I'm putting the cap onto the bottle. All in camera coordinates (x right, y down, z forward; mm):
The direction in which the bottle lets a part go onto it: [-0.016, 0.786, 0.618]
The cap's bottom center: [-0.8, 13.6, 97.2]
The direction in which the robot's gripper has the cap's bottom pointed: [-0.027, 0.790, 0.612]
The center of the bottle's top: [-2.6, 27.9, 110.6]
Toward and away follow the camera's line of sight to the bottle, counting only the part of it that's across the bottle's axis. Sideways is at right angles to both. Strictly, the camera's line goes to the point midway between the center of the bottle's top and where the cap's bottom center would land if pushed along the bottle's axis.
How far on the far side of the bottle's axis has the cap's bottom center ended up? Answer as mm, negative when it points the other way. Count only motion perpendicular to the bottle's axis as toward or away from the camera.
-1.8
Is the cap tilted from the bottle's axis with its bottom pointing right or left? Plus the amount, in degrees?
0.6° left
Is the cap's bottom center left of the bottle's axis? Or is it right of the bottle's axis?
right
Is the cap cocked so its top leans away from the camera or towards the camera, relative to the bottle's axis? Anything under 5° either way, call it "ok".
ok
